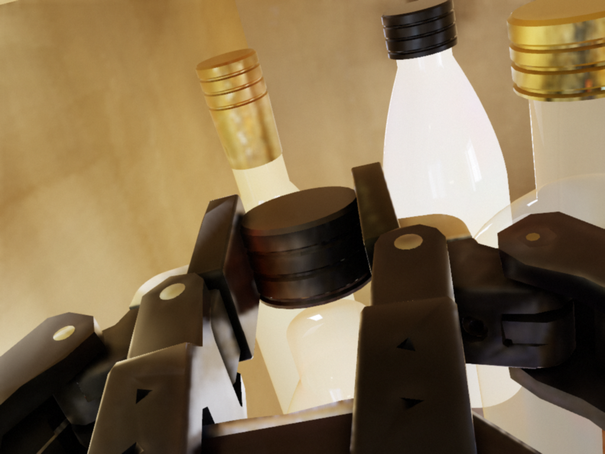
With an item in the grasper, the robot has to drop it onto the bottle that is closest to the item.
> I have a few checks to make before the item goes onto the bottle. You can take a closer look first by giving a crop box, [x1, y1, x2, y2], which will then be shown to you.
[230, 94, 590, 454]
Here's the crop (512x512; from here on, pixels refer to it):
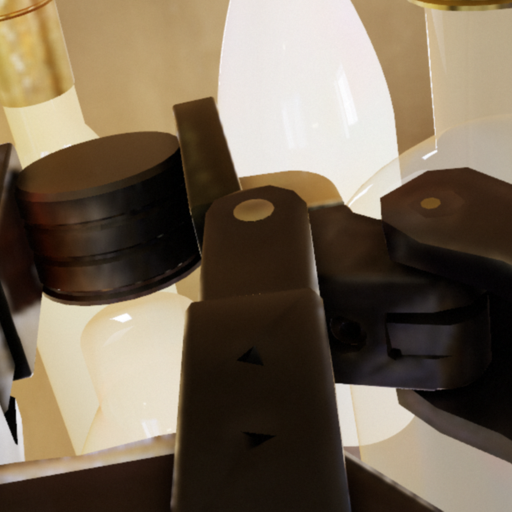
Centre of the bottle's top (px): x=140, y=328
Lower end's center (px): x=123, y=263
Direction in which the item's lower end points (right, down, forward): [0.24, 0.92, 0.30]
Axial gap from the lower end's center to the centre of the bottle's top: 24.8 mm
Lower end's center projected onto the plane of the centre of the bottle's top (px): x=155, y=376
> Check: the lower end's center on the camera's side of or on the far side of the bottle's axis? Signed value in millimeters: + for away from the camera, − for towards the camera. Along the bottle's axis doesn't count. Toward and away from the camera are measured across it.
-15.4
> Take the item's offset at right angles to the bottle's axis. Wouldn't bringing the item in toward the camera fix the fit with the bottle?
No
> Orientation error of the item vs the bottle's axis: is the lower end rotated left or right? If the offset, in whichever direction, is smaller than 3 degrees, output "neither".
neither
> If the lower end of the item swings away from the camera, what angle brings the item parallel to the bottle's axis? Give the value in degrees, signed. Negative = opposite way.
8
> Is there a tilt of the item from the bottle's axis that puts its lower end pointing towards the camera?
Yes
